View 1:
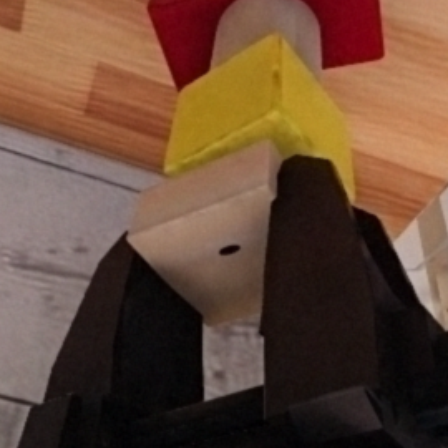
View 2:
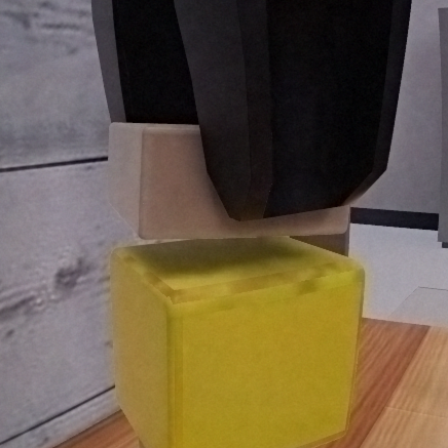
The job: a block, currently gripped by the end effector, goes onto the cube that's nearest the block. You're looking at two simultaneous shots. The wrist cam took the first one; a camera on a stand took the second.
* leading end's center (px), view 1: (239, 214)
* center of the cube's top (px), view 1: (258, 189)
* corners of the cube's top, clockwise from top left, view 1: (160, 172), (276, 110), (356, 206), (244, 253)
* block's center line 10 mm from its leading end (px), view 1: (235, 250)
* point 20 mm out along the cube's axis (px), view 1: (255, 266)
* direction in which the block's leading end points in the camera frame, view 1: [0.13, -0.67, 0.73]
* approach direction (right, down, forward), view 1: [0.10, -0.71, 0.70]
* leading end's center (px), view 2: (215, 218)
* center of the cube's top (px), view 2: (230, 252)
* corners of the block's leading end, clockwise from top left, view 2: (106, 203), (262, 203), (349, 234), (139, 241)
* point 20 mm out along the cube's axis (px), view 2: (230, 116)
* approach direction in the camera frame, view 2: [0.02, 1.00, 0.08]
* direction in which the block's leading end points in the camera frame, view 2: [-0.04, 1.00, 0.06]
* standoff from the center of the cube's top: 4.4 mm
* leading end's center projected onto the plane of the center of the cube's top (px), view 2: (215, 246)
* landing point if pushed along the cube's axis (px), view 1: (240, 199)
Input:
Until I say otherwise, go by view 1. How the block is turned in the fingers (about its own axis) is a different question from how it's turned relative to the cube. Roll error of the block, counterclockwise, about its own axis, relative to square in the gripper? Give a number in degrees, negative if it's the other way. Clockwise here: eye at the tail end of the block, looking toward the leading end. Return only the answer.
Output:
-5.7
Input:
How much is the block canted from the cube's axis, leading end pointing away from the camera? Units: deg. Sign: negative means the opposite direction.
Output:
2.7
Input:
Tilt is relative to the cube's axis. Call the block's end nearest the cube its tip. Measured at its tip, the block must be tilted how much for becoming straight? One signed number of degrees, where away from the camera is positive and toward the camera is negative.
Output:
-2.7°
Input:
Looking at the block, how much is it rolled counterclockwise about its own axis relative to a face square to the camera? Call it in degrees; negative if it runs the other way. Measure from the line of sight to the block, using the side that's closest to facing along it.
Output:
34.9
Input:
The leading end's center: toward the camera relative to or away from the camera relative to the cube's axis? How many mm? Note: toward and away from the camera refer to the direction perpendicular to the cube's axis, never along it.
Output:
3.2 mm away
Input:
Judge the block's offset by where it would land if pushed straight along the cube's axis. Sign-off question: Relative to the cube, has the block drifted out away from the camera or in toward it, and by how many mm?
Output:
Out away from the camera, 3.2 mm
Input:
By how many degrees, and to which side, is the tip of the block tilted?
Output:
2.0° to the right
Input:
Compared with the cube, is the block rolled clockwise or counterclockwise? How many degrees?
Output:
5.9 degrees clockwise
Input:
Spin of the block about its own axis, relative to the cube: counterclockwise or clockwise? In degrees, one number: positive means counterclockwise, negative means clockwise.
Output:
-5.9
